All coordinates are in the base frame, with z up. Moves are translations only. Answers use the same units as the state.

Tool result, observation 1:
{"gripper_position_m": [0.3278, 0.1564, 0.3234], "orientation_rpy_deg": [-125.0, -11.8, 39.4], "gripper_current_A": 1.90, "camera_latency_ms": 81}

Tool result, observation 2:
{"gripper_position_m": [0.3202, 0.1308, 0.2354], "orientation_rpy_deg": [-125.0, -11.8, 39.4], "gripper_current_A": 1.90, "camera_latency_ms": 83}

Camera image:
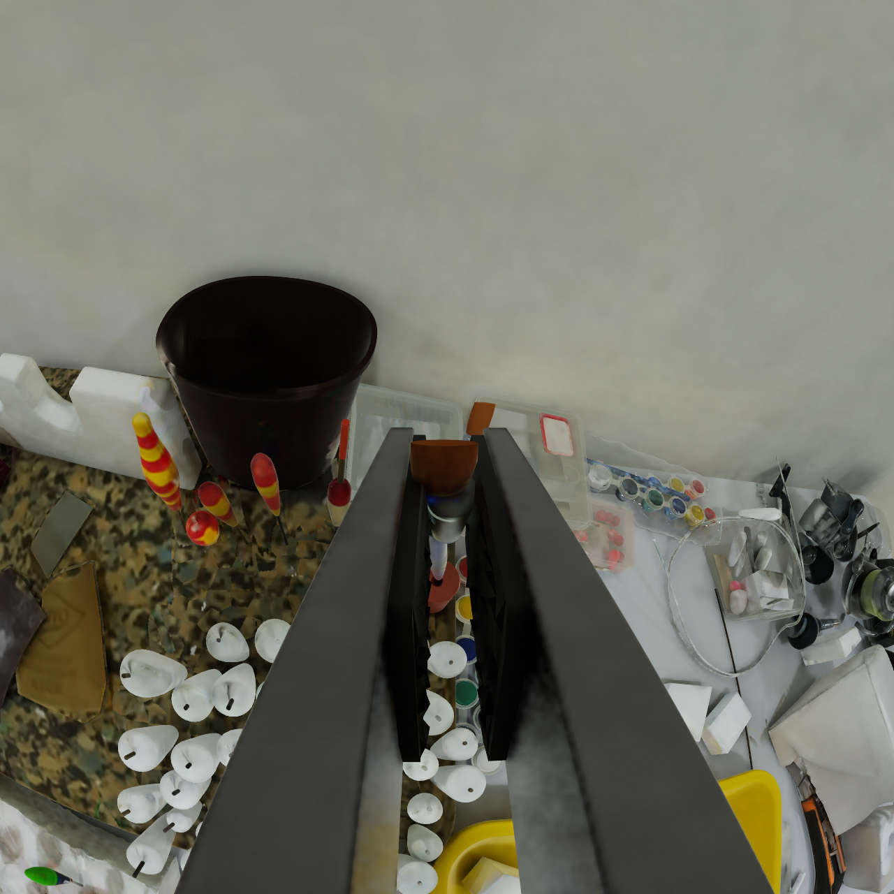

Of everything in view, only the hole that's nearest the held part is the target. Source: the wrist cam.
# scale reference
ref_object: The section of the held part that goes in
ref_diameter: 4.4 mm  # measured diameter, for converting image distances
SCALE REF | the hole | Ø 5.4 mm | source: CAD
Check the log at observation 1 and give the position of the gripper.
[0.3278, 0.1564, 0.3234]

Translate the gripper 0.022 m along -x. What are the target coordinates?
[0.2982, 0.1308, 0.2354]
